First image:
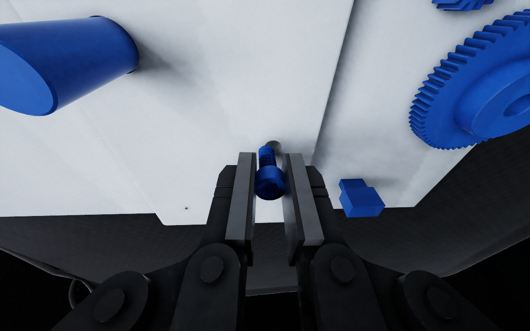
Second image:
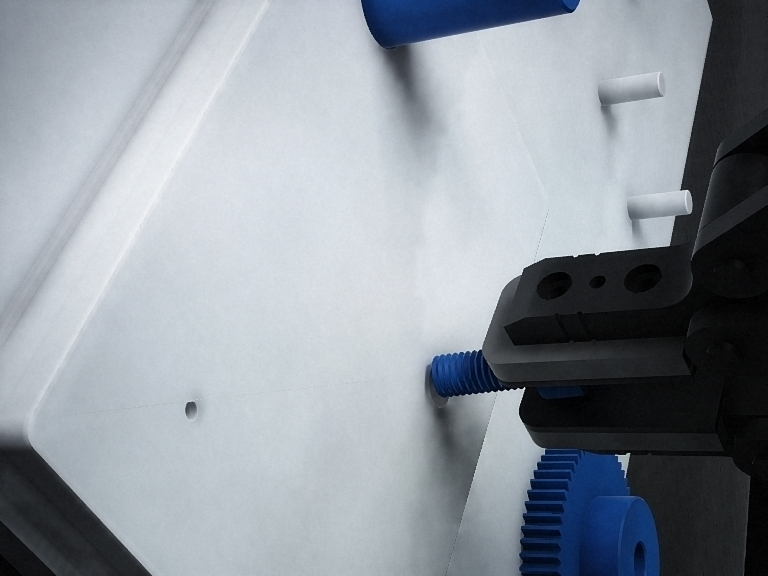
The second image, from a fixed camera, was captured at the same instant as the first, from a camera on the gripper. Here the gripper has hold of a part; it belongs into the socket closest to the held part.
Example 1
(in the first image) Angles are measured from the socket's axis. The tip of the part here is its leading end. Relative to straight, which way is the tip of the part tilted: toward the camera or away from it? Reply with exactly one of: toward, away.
away
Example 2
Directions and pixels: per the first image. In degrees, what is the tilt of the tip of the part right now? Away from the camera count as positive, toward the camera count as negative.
+5°
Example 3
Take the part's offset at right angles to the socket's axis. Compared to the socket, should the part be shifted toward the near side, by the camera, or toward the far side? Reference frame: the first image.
Toward the near side, 0.7 mm.
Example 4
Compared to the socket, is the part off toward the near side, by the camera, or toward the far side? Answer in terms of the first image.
Toward the far side, 0.7 mm.
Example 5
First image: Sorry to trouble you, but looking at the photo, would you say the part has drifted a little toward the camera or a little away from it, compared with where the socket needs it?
away
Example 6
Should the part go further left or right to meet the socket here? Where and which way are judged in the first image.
right
